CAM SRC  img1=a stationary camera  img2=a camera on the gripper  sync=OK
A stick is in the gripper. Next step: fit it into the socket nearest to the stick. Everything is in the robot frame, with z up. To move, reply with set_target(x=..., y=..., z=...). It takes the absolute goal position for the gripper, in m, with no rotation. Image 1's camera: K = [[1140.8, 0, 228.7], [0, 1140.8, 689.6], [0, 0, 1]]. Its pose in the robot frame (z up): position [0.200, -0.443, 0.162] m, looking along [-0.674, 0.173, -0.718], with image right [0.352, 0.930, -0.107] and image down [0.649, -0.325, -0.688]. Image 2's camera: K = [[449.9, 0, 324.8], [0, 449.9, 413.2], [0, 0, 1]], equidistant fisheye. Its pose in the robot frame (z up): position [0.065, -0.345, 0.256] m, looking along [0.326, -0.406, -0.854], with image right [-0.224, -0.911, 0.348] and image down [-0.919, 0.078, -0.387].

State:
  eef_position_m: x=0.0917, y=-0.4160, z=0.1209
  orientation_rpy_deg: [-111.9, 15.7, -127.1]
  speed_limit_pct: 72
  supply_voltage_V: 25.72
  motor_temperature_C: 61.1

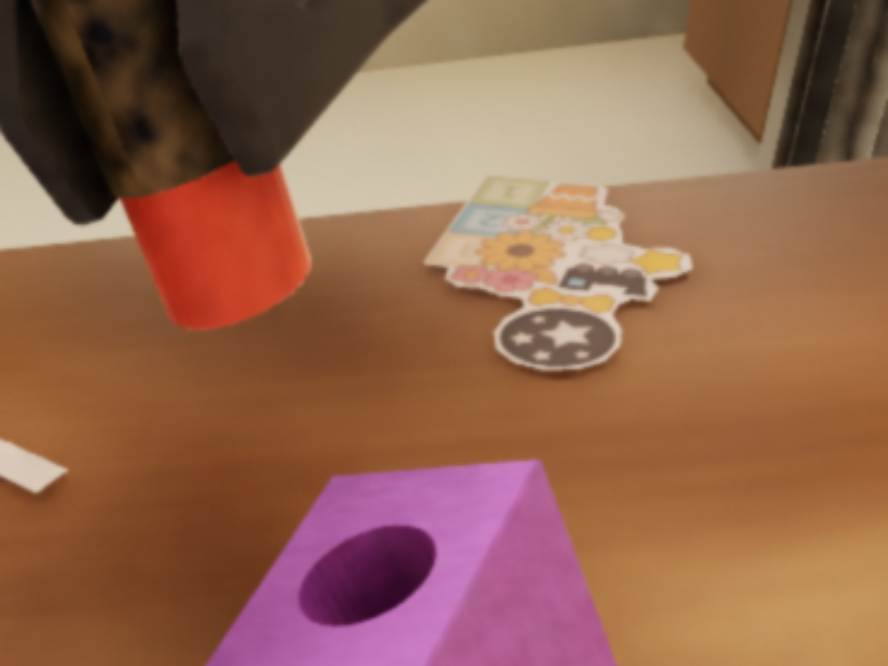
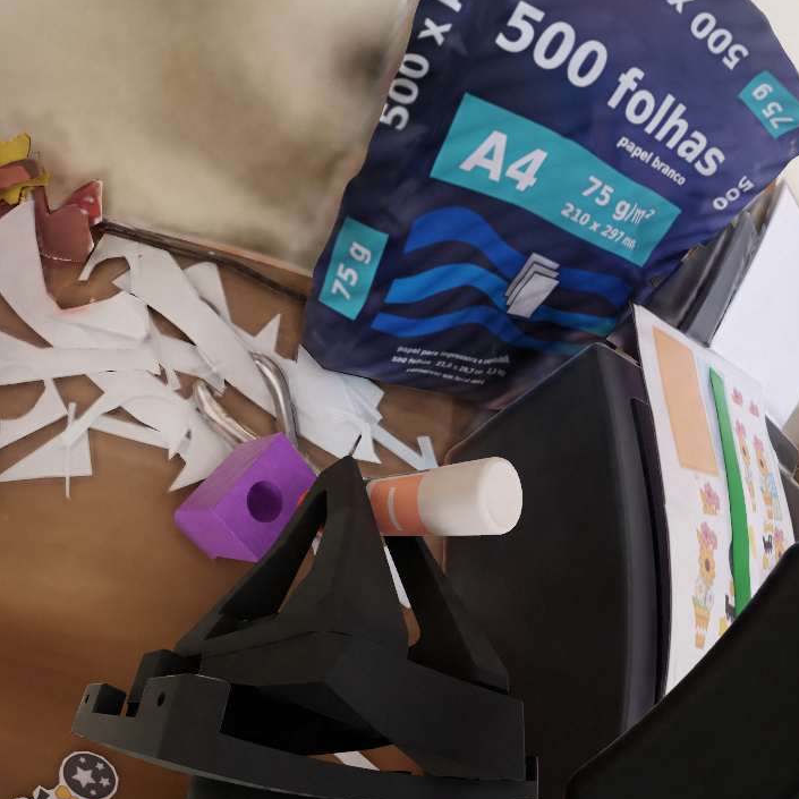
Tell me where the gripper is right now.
x=0.0917, y=-0.4160, z=0.1209
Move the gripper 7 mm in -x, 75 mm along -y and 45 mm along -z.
set_target(x=0.0847, y=-0.4910, z=0.0759)
